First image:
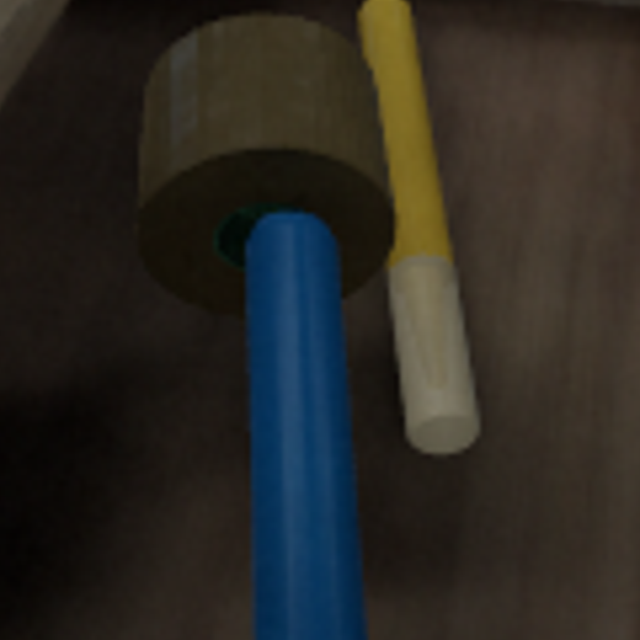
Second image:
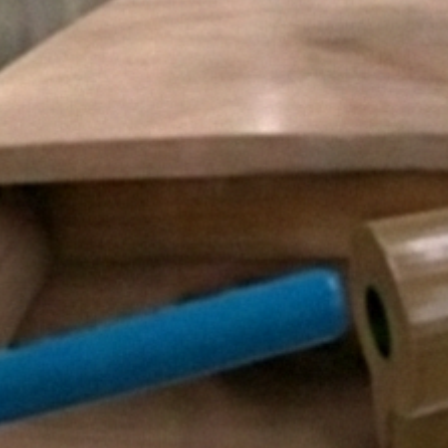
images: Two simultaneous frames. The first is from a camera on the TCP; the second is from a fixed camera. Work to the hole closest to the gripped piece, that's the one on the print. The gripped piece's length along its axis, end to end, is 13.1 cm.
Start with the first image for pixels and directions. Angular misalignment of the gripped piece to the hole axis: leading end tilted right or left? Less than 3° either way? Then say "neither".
neither
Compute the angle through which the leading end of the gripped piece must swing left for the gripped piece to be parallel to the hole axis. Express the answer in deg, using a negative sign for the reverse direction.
1
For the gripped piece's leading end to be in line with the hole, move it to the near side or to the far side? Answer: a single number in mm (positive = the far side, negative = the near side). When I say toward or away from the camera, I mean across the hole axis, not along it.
12.2
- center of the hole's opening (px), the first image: [267, 238]
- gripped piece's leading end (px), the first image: [290, 231]
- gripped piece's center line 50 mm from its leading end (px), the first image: [302, 526]
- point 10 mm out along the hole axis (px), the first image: [269, 283]
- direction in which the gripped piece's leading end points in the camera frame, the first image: [-0.06, -0.69, 0.72]
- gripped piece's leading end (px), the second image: [343, 298]
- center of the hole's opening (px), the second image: [377, 322]
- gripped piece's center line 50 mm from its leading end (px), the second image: [118, 356]
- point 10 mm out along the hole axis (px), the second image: [336, 331]
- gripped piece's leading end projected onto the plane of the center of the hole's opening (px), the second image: [383, 290]
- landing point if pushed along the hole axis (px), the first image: [287, 190]
